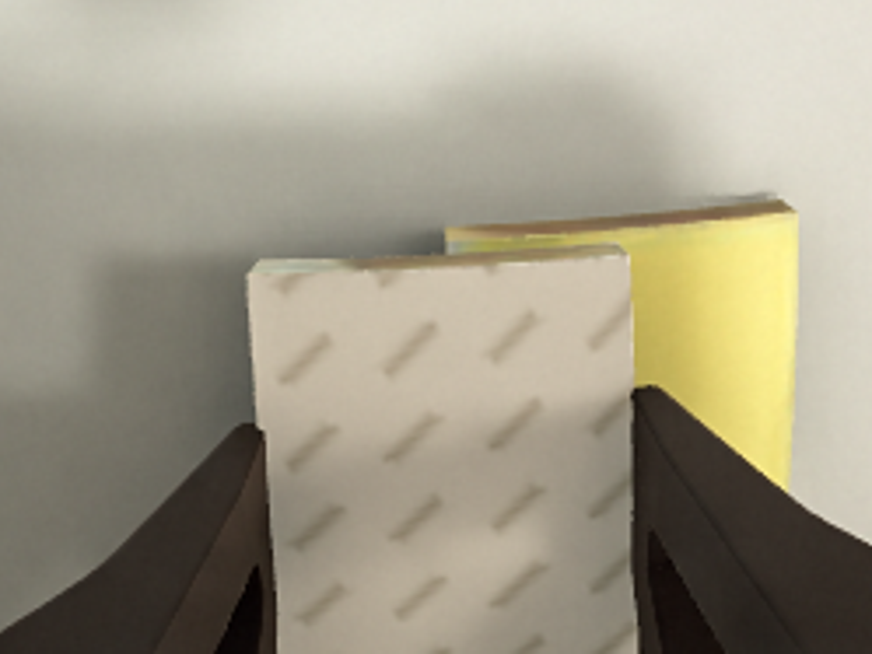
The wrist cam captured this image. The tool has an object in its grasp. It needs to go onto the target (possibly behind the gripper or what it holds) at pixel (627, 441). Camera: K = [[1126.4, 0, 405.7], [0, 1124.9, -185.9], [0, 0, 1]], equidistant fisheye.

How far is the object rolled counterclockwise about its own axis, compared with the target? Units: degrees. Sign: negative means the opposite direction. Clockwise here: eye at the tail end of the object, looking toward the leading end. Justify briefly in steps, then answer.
Across its leading end, its midline runs from (274, 486) to (625, 468)
Matched to the target, that would run from (274, 484) to (625, 469)
So it's rolled about 1° counterclockwise
=> 1
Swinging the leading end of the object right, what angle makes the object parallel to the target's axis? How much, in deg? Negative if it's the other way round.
1
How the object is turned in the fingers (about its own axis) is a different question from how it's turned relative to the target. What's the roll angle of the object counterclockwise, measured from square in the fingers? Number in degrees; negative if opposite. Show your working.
Across its leading end, its midline runs from (274, 486) to (625, 468)
Square in the fingers, that would run from (274, 483) to (625, 470)
So it's rolled about 1° counterclockwise
=> 1
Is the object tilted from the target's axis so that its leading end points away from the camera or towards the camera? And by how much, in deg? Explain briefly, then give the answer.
Leading end at (450, 482)
10 mm back along its center line: (451, 519)
If it were straight, that would be at (451, 529)
The difference has a component of 9.9 px towards the camera
At about 8.64 px/mm, that's 9.9 / 8.64 = 1.1 mm
Its tail end leans asin(1.1 / 10) = 6° that way, so its leading end points away from the camera
=> 6° away
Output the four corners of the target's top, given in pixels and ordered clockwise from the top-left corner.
(444, 246), (798, 216), (781, 594), (460, 628)
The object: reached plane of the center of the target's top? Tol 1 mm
No
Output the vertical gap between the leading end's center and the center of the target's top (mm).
7.7
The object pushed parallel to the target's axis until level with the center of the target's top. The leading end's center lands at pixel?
(449, 449)
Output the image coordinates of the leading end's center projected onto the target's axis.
(638, 472)
